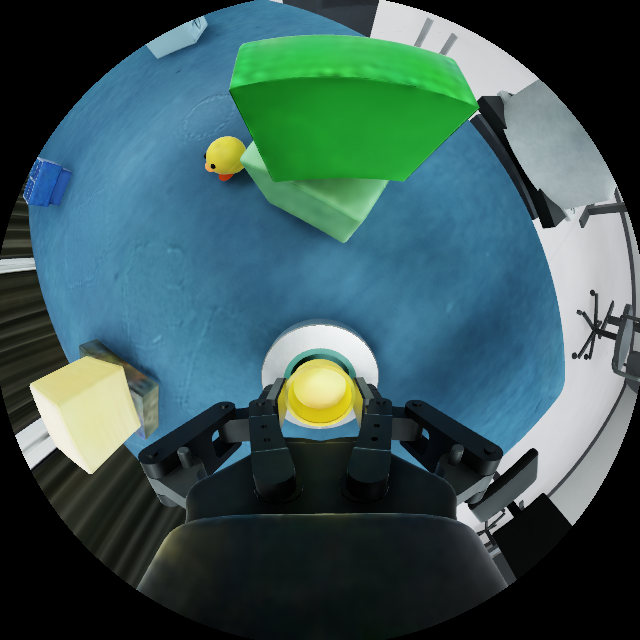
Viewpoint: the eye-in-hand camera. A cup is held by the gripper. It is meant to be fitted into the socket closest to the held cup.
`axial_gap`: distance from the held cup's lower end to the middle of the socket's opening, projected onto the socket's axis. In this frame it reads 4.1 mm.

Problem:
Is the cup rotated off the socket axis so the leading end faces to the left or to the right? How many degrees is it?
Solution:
0°
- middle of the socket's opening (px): (320, 382)
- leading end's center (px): (319, 385)
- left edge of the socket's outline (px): (289, 383)
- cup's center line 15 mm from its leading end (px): (319, 395)
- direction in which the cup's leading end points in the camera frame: [-0.01, -0.15, 0.99]
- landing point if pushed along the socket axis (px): (319, 383)
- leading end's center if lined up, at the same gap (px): (320, 385)
